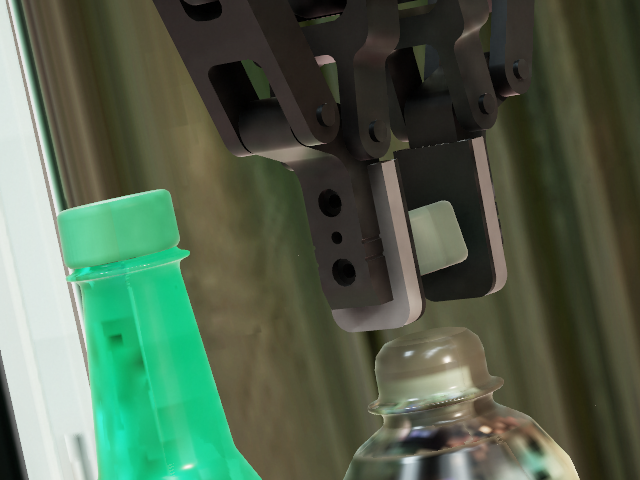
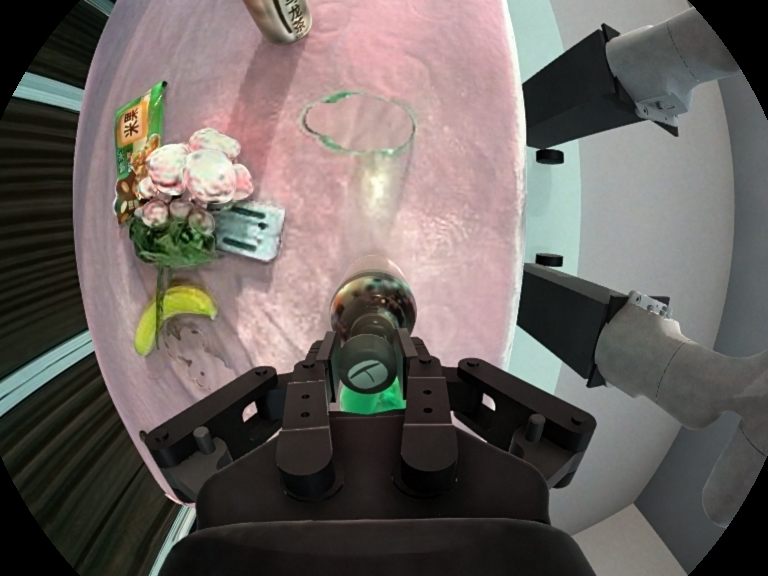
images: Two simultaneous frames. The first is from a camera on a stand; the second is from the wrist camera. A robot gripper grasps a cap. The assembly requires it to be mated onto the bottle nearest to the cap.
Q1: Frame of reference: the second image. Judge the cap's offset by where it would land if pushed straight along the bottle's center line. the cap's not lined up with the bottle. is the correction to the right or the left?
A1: to the right
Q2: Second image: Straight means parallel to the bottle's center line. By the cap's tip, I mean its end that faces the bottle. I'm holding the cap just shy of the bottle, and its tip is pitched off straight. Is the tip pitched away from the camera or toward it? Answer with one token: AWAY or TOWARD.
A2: TOWARD
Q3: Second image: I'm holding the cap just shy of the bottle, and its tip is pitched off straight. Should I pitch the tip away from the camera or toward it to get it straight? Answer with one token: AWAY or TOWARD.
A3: AWAY
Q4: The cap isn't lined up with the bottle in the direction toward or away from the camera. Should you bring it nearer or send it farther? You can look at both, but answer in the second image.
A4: Nearer
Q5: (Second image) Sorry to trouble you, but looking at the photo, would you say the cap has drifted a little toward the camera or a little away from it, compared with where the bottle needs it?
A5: away
